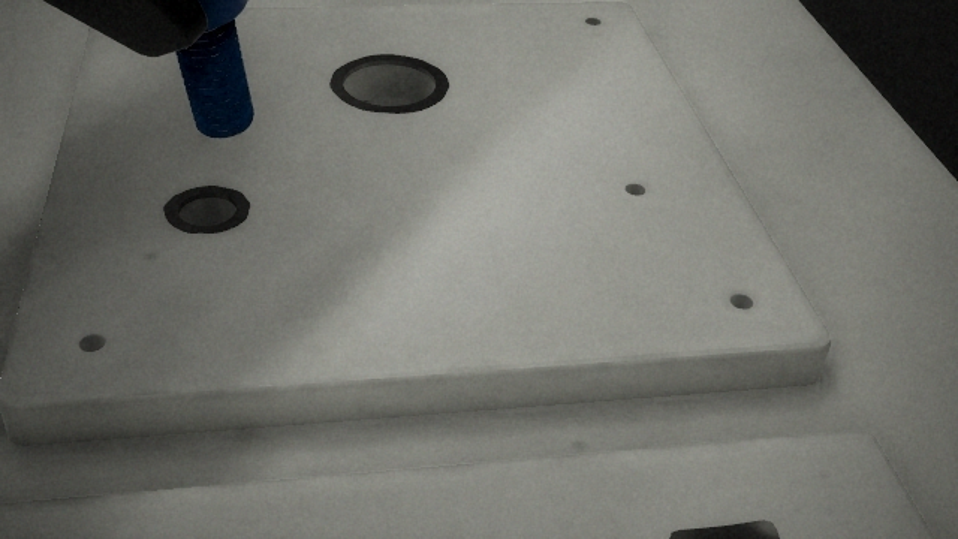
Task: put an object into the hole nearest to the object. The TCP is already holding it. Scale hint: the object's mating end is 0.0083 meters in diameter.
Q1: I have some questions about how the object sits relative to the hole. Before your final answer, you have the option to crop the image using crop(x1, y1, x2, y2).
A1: crop(30, 20, 380, 370)
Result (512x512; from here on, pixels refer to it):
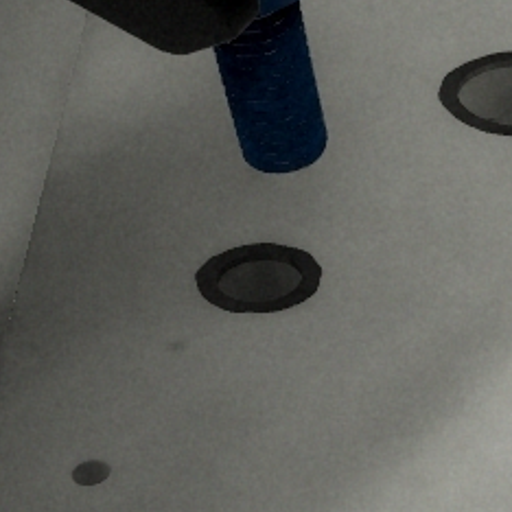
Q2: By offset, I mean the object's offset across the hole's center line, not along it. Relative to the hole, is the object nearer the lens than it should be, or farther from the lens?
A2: Nearer
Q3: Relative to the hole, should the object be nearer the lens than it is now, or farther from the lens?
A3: Farther
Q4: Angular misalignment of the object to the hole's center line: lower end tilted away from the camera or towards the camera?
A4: Away
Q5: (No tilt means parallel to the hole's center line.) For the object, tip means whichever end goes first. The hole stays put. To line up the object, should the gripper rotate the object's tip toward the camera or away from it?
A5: Rotate the tip 12° toward the camera.
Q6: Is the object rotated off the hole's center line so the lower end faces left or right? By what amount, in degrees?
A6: Right, 5°
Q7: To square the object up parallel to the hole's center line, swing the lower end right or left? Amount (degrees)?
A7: Left, 5°
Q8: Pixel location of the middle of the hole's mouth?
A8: (259, 277)
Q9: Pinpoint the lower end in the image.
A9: (285, 147)
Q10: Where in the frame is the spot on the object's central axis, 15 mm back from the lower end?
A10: (257, 24)
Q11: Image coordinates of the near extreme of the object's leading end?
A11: (290, 177)
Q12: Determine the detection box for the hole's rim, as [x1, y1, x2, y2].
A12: [217, 253, 301, 301]
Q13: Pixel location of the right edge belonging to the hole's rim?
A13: (302, 273)
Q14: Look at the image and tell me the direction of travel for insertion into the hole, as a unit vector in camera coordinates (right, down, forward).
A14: [-0.06, 0.78, 0.62]
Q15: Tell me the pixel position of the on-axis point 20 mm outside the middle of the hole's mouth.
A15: (239, 110)
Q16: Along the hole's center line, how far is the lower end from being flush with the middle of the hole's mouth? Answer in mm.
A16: 18.2 mm
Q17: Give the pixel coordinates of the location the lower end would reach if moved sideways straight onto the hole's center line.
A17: (241, 126)
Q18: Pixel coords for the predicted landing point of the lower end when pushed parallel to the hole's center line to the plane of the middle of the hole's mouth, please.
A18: (301, 299)
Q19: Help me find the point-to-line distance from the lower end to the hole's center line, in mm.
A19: 6.1 mm
